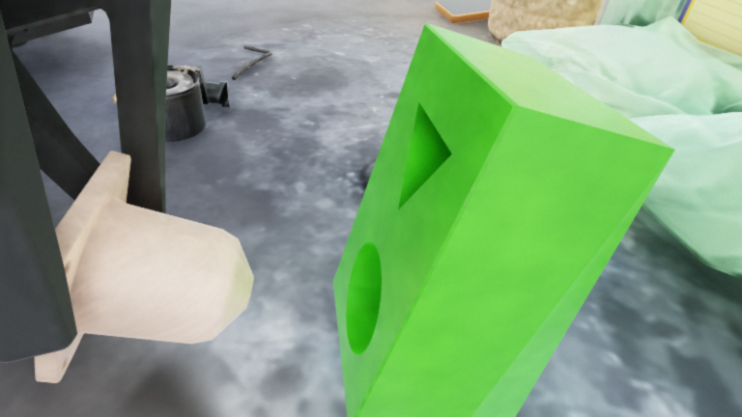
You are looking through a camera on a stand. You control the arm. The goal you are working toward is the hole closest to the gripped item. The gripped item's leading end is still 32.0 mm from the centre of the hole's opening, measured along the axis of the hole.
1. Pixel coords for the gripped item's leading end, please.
(249, 292)
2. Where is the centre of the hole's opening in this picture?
(362, 296)
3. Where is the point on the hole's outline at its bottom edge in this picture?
(355, 354)
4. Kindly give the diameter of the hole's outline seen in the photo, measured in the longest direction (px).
114 px
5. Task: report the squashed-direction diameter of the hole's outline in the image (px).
33 px
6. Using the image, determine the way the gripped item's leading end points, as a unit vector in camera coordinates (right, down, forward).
[0.91, 0.25, 0.33]
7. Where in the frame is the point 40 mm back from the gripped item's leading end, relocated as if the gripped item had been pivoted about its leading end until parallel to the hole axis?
(84, 274)
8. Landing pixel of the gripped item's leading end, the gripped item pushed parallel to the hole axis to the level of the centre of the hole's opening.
(359, 304)
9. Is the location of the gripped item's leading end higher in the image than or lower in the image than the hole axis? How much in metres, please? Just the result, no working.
Lower, 0.0022 m
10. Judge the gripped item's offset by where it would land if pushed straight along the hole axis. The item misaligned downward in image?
Yes
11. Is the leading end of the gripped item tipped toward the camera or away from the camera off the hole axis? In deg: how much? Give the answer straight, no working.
Away, 3°
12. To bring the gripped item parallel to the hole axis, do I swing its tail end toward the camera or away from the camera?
Away
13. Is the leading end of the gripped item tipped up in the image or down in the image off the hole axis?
Down
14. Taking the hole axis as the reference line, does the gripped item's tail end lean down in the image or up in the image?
Up
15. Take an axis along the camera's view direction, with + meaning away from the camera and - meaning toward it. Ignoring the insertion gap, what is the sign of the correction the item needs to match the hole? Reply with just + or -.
-
